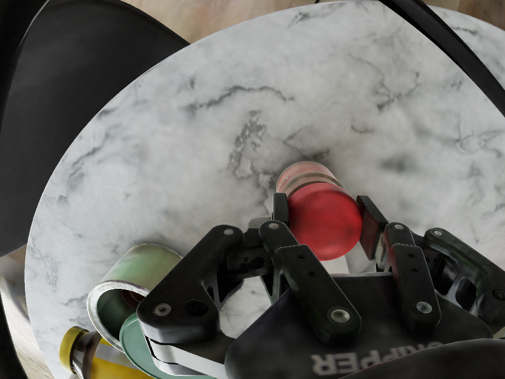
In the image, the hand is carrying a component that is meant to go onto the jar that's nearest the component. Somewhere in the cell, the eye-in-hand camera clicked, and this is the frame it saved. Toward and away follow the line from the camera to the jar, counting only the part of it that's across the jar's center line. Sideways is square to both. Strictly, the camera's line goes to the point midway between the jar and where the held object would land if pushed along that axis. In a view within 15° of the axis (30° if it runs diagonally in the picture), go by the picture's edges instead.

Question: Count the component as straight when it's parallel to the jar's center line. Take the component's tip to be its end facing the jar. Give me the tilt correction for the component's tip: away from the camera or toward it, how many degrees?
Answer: Away from the camera, 4°
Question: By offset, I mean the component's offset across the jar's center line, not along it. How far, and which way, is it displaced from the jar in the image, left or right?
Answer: 1.0 mm right
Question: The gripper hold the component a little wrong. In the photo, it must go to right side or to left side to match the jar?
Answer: Left side
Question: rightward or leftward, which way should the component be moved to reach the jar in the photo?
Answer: leftward
